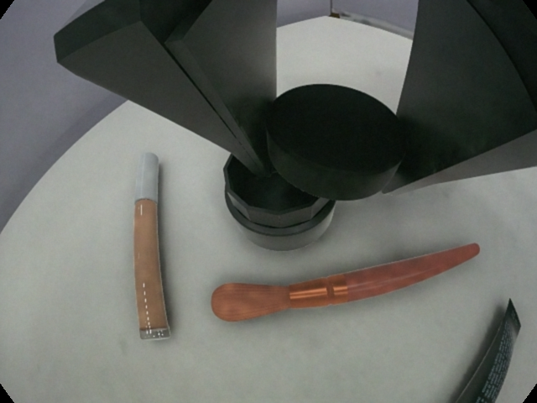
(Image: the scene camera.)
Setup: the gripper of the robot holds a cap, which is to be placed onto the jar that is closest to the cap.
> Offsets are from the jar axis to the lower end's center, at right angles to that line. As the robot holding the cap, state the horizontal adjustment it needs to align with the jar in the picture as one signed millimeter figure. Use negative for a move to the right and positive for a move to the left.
+19.8 mm
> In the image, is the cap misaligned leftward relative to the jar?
No
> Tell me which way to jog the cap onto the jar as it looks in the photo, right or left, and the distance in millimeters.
Left, 19.8 millimeters
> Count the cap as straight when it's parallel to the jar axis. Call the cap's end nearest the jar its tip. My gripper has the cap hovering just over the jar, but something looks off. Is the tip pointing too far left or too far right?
Too far left.
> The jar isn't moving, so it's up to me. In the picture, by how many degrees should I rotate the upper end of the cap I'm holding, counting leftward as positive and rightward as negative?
4°
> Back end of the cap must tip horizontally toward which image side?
Left
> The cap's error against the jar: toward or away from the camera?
Away
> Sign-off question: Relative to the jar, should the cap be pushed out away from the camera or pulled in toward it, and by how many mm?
In toward the camera, 6.1 mm
